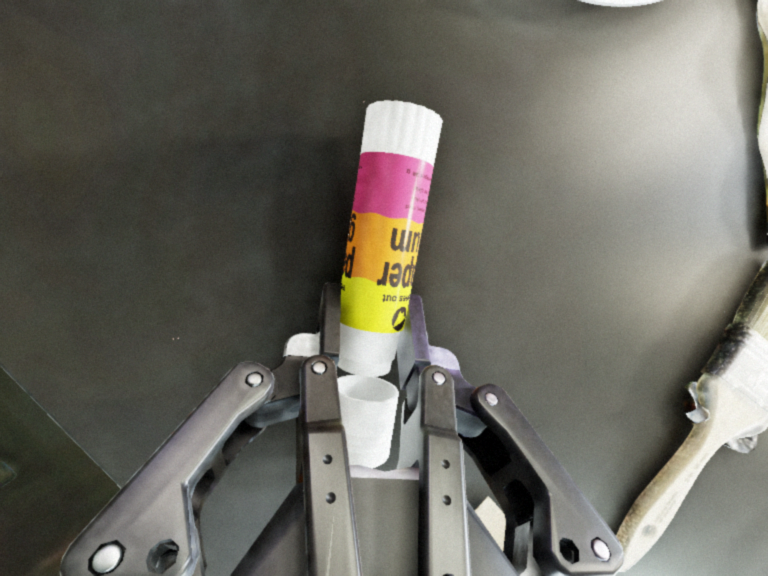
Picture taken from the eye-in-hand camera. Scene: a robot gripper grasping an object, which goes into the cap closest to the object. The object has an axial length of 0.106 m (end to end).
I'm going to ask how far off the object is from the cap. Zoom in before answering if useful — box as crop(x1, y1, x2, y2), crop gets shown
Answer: crop(150, 50, 540, 440)
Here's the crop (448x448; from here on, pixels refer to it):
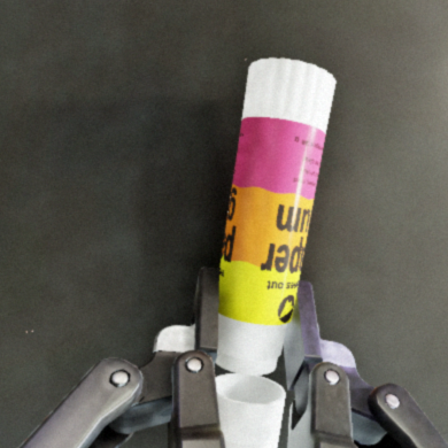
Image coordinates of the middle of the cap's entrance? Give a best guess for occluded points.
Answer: (247, 387)
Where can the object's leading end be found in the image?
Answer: (244, 362)
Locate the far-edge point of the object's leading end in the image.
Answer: (246, 351)
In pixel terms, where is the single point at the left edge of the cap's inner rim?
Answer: (212, 382)
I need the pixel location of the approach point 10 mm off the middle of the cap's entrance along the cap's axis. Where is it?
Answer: (251, 363)
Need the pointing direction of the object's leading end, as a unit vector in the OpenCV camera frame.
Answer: [-0.17, 0.97, 0.16]
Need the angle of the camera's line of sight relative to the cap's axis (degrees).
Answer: 68°
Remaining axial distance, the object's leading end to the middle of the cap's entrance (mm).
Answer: 10 mm
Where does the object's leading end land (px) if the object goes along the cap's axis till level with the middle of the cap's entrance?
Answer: (241, 386)
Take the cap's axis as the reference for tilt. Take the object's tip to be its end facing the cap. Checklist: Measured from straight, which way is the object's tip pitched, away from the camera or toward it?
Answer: The tip is pitched 3° away from the camera.
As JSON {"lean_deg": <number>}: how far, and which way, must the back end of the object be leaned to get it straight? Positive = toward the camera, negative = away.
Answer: {"lean_deg": -3}
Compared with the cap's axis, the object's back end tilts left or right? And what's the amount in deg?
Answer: right, 1°
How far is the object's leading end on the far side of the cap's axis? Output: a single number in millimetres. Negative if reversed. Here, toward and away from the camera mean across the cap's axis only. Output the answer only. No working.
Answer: 0
